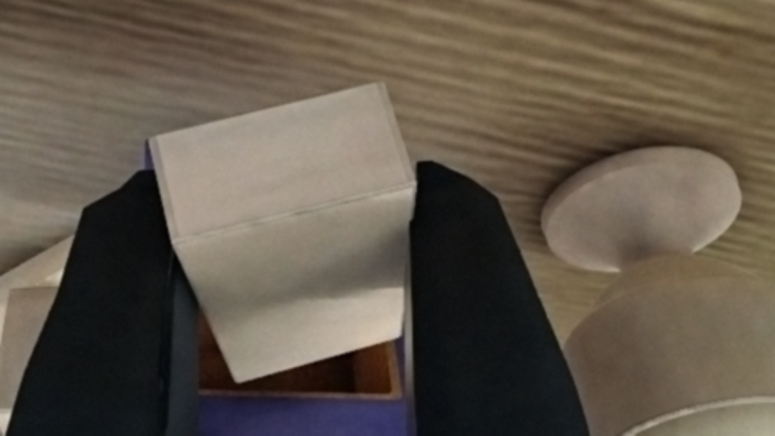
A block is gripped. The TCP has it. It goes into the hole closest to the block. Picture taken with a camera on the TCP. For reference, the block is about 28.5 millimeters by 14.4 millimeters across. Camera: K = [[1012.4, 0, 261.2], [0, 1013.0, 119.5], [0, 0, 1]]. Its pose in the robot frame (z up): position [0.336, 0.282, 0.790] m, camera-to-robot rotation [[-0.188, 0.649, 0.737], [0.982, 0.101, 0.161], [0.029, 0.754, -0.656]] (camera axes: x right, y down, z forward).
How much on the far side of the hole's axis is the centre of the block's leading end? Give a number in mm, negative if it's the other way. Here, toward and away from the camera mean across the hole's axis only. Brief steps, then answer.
Leading end at [306, 320], hole at [290, 339]
Gap along the axis ≈ 10.2 mm
Pushed straight in, it lands at [296, 350]
Its miss has a component of 9.1 px to the near side
Scale that way ≈ 5.08 px/mm
Offset = 9.1 / 5.08 = 1.8 mm
=> -1.8
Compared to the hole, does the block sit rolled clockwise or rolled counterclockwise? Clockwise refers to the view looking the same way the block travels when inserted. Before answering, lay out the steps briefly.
Across its leading end, its midline runs from [223, 343] to [389, 298]
Matched to the hole, that would run from [220, 325] to [392, 315]
So it's rolled about 12° counterclockwise
=> counterclockwise
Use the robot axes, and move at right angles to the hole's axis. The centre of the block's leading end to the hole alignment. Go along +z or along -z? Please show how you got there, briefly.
Move right ≈ -1.7 mm, along [-0.05, 0.95, 0.32]
Move to the far side ≈ 1.8 mm, along [-0.02, 0.32, -0.95]
z: -1.7 × 0.32 + 1.8 × -0.95 = -2.3 mm
=> -z
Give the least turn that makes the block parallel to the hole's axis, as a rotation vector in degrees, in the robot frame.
[1, -12, -13]
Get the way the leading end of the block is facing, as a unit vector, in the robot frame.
[0.94, 0.27, -0.21]
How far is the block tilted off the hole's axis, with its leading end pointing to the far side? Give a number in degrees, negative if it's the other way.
16
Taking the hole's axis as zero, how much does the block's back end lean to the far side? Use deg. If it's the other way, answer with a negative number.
-16
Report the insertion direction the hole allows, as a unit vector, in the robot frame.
[1.00, 0.05, 0.00]
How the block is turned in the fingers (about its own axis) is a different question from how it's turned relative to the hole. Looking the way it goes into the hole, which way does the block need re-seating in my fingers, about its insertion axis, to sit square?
Clockwise
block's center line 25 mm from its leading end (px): [298, 267]
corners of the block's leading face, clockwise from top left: [213, 303], [376, 259], [402, 339], [233, 385]
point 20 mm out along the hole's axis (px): [309, 277]
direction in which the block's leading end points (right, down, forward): [0.09, 0.48, 0.87]
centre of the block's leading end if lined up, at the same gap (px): [299, 308]
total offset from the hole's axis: 2.4 mm
